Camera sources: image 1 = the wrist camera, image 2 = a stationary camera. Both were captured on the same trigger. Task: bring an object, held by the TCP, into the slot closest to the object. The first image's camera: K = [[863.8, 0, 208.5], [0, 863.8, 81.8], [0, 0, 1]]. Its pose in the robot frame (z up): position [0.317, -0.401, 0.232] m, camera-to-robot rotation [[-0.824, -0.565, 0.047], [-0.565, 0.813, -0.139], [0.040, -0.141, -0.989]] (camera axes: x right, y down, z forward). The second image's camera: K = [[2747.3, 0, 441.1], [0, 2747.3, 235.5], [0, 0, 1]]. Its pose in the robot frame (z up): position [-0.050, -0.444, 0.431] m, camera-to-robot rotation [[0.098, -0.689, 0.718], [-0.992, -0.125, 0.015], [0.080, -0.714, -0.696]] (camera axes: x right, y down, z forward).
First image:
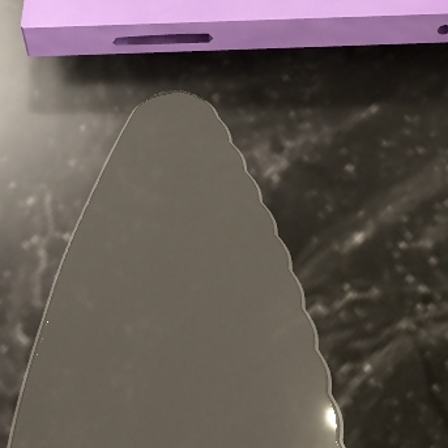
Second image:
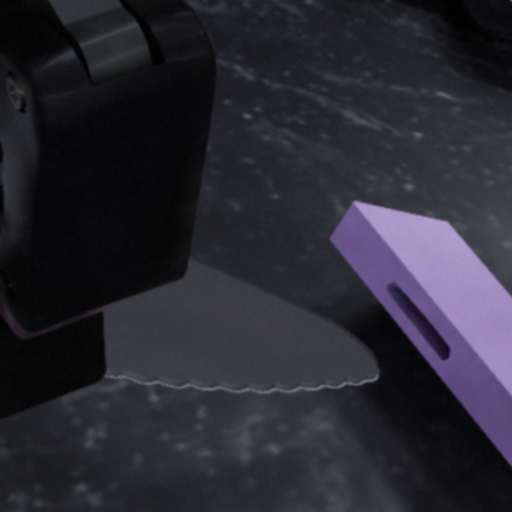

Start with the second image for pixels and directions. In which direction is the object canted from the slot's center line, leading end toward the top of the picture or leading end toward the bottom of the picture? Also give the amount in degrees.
0°

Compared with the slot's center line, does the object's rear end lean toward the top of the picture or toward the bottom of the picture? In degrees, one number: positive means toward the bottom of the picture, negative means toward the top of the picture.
0

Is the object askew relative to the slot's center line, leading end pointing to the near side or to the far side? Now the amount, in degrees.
Near side, 1°

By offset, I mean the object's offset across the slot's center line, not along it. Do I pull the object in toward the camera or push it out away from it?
Pull it in toward the camera, 3 mm.

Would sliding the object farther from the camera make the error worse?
Yes

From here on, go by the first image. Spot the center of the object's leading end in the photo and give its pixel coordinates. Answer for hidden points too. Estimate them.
(173, 89)

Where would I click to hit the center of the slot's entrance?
(162, 39)

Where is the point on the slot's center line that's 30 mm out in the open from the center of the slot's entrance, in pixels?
(163, 137)

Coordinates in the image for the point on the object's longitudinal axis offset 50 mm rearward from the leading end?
(175, 275)

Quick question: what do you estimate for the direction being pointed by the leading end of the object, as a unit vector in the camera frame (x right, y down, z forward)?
[-0.04, -0.75, 0.66]

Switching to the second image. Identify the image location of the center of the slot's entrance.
(418, 319)

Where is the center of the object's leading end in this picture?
(372, 353)

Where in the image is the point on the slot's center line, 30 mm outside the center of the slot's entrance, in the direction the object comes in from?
(315, 301)

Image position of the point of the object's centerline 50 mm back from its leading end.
(189, 323)

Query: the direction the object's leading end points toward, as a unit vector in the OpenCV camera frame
[0.68, 0.14, 0.72]

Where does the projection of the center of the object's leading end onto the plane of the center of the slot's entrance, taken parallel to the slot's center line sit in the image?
(401, 358)

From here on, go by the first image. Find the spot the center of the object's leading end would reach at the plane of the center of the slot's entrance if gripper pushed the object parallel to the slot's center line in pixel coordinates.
(172, 63)

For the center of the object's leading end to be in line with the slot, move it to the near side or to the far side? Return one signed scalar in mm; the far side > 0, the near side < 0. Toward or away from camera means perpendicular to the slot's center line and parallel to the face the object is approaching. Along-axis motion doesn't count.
-8

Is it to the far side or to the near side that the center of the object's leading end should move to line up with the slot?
Near side

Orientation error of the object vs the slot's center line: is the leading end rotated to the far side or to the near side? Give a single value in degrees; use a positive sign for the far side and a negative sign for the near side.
0
